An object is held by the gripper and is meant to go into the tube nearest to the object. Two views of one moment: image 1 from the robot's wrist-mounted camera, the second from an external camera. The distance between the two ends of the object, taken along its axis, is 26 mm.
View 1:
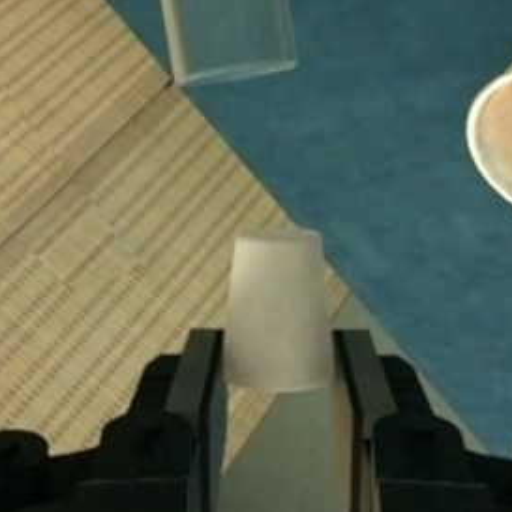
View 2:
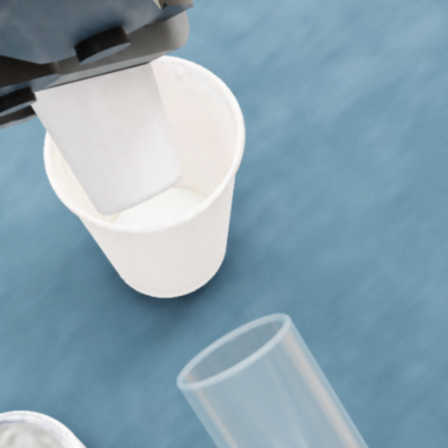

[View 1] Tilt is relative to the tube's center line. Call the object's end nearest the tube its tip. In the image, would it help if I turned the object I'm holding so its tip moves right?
No
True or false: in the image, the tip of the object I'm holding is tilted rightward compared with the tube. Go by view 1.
True
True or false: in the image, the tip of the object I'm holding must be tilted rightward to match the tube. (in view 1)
False
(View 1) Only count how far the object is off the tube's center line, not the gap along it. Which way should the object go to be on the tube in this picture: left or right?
left
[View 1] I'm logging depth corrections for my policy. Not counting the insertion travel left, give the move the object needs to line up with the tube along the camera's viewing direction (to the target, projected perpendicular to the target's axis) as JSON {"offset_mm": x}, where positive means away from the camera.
{"offset_mm": -4.9}
